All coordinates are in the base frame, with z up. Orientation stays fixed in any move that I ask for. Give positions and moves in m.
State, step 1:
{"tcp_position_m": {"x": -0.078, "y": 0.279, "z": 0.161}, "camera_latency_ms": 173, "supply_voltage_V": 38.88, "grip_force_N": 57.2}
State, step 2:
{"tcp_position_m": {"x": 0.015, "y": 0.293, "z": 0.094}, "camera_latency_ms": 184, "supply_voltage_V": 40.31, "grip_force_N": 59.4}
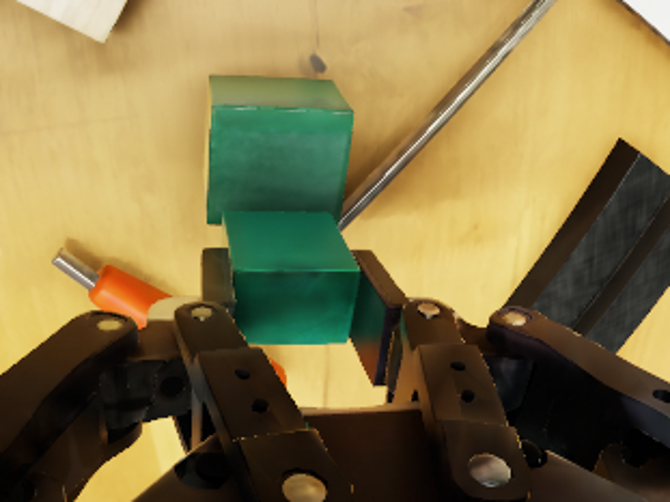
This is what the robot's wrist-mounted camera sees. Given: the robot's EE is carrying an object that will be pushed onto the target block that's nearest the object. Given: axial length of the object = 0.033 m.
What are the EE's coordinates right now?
{"x": 0.015, "y": 0.293, "z": 0.094}
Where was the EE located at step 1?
{"x": -0.078, "y": 0.279, "z": 0.161}
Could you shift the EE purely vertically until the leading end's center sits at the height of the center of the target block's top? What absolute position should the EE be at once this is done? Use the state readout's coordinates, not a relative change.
{"x": 0.015, "y": 0.293, "z": 0.094}
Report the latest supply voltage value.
40.31 V
